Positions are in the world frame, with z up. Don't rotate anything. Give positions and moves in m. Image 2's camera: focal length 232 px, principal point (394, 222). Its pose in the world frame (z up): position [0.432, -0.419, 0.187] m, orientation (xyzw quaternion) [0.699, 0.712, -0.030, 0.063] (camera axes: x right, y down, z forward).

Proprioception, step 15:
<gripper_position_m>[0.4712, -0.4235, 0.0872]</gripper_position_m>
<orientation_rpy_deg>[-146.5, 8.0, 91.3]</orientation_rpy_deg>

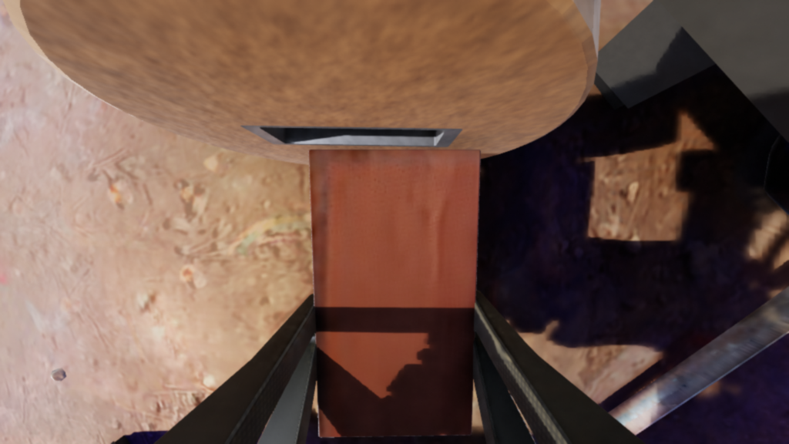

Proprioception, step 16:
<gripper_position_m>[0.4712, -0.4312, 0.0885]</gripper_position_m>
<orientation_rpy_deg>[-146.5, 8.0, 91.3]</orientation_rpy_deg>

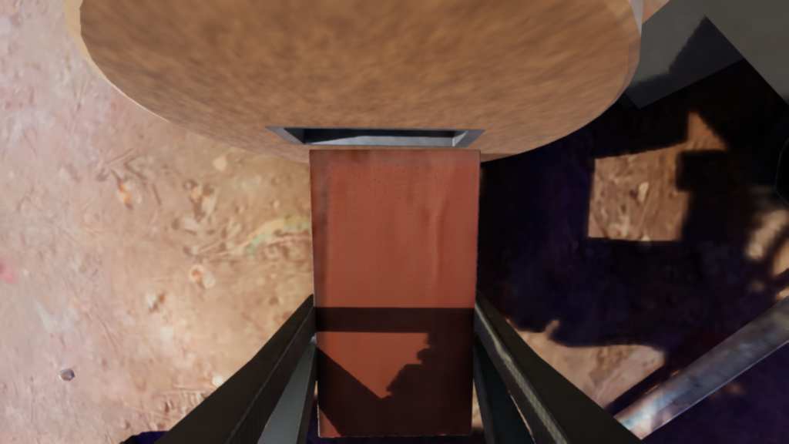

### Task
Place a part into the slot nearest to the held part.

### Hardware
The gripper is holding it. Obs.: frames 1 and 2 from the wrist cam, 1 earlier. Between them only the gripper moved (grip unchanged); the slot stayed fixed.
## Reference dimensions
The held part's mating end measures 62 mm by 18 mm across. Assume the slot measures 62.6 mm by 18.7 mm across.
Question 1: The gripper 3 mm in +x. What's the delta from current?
[0.0030, 0.0000, 0.0000]

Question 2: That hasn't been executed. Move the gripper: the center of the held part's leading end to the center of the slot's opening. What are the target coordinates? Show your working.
Now at [0.4712, -0.4312, 0.0885]
Move by [-0.0048, -0.0059, 0.0050]
x: 0.4712 - 0.0048 = 0.4664
y: -0.4312 - 0.0059 = -0.4371
z: 0.0885 + 0.0050 = 0.0935
Final answer: [0.4664, -0.4371, 0.0935]
